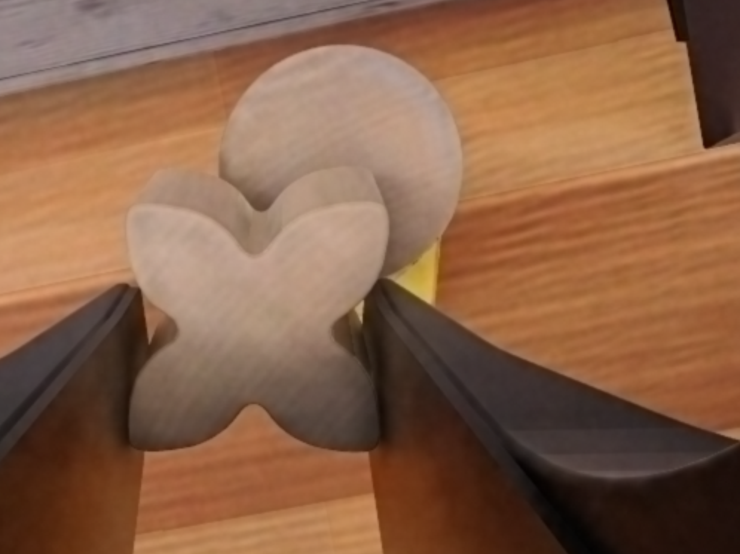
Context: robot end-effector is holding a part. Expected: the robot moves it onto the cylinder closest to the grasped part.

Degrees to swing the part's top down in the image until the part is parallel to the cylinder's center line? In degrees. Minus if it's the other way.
-16.3

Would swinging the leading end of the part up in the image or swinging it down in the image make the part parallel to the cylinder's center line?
down

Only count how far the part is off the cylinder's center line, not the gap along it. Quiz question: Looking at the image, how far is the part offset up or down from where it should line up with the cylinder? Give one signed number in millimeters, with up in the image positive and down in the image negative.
-12.9 mm

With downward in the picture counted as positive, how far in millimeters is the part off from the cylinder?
+12.9 mm

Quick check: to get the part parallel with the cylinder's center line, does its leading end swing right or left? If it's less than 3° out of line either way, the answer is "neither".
neither

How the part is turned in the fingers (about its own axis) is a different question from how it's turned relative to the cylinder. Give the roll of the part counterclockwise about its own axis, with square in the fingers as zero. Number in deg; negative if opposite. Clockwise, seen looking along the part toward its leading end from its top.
-0.7
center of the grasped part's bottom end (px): (260, 274)
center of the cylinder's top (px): (339, 165)
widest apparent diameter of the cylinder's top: 249 px
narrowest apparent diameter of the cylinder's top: 242 px
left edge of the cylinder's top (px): (216, 167)
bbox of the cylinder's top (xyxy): [217, 43, 464, 287]
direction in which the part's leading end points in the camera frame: [0.09, -0.25, 0.96]
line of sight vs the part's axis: 12.5°
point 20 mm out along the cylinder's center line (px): (344, 134)

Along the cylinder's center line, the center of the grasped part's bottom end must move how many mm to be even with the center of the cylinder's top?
Can't tell exactly when looking along the axis: about 0 to 7 mm. A side view would help.
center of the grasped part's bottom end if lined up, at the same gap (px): (340, 157)
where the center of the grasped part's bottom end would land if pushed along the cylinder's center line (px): (262, 278)
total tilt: 16.3°
